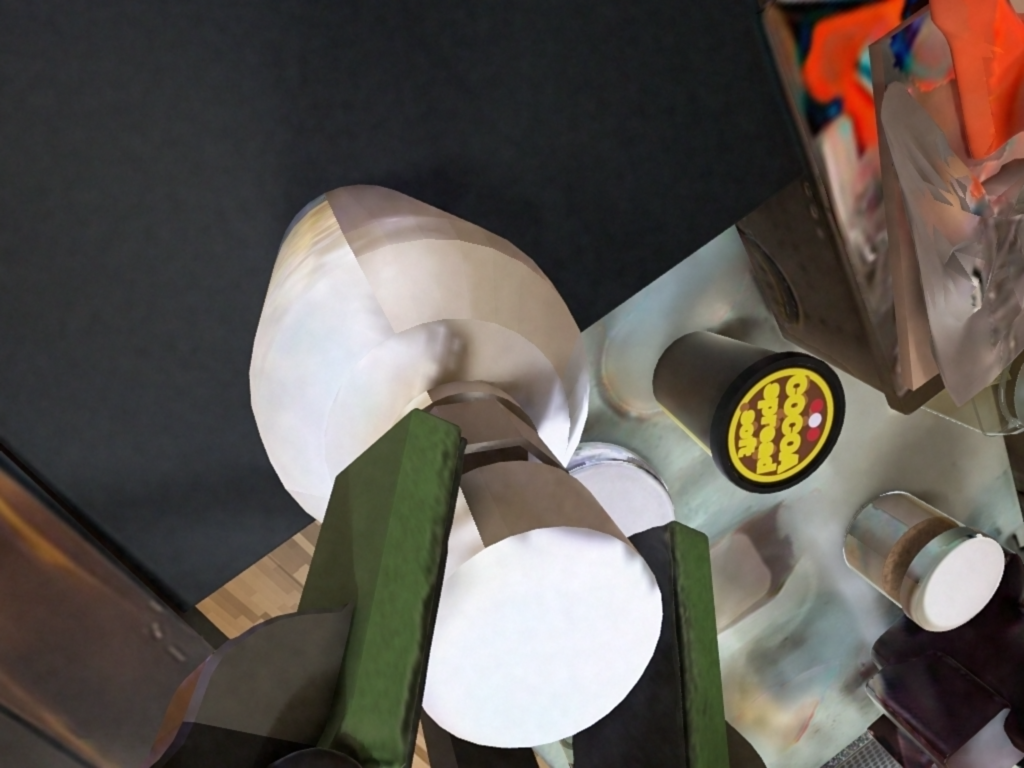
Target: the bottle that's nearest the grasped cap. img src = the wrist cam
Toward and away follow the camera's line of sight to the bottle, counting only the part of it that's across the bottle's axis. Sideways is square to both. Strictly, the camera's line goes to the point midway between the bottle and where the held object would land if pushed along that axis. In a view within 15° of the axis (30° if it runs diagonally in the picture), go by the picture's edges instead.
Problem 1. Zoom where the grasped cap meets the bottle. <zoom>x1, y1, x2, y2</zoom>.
<zoom>300, 430, 620, 750</zoom>
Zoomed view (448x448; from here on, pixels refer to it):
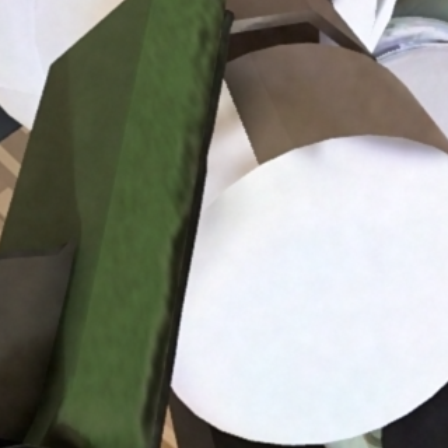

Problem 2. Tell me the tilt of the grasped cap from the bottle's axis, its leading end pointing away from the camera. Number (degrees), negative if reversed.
1.4

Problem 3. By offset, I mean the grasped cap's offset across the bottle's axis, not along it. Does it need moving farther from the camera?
No.

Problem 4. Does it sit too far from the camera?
Yes.

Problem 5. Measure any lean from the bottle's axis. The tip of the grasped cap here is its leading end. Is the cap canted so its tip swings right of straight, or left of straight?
Right
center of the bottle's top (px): [268, 119]
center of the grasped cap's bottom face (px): [287, 182]
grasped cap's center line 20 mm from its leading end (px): [344, 310]
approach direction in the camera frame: [-0.29, -0.32, 0.90]
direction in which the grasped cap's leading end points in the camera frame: [-0.26, -0.32, 0.91]
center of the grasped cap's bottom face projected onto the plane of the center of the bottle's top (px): [272, 151]
